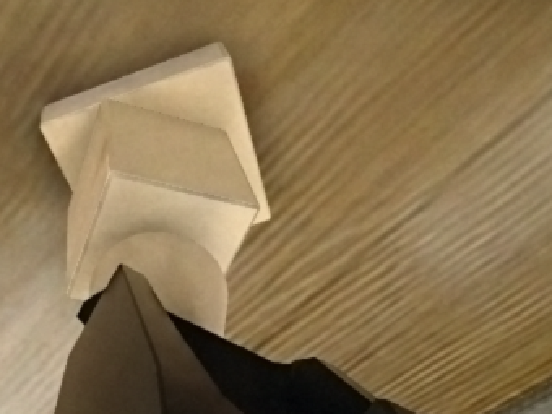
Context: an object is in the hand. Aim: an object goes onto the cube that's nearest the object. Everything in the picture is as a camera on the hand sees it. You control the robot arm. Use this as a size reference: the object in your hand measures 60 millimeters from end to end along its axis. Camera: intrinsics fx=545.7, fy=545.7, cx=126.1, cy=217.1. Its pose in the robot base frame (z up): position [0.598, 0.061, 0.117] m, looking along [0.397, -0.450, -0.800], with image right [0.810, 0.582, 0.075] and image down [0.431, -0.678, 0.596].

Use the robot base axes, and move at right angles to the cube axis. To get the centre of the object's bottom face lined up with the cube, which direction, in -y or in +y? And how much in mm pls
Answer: 1.7 mm +y
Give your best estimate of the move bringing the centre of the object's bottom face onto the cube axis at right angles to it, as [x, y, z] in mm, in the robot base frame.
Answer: [0.6, 1.7, 0.0]
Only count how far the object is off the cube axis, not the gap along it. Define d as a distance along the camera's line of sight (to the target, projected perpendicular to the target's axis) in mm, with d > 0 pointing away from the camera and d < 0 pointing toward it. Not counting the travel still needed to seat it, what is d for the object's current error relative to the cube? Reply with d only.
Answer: 0.7
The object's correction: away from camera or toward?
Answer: Toward the camera.
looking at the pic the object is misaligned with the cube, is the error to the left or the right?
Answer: to the left
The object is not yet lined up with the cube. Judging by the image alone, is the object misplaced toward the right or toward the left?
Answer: Toward the left
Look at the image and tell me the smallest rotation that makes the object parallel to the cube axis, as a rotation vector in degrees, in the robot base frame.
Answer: [10, 17, 0]
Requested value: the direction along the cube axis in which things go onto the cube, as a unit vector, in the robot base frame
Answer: [0.00, 0.00, -1.00]
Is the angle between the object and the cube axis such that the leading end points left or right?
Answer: right
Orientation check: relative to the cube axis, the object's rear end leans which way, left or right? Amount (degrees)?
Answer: 5° left
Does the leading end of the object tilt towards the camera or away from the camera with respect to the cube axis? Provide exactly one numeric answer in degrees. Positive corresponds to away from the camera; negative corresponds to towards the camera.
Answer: +19
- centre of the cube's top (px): (159, 255)
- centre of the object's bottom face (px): (157, 295)
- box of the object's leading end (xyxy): [89, 230, 227, 355]
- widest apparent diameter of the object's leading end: 138 px
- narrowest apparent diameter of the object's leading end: 124 px
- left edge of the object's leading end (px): (90, 304)
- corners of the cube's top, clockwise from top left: (108, 171), (265, 206), (200, 322), (64, 300)
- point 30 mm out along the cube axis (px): (185, 390)
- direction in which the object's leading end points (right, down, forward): [0.06, -0.32, 0.95]
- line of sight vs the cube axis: 41°
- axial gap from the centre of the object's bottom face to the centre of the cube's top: 9.4 mm
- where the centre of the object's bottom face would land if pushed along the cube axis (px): (151, 260)
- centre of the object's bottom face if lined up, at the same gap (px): (166, 290)
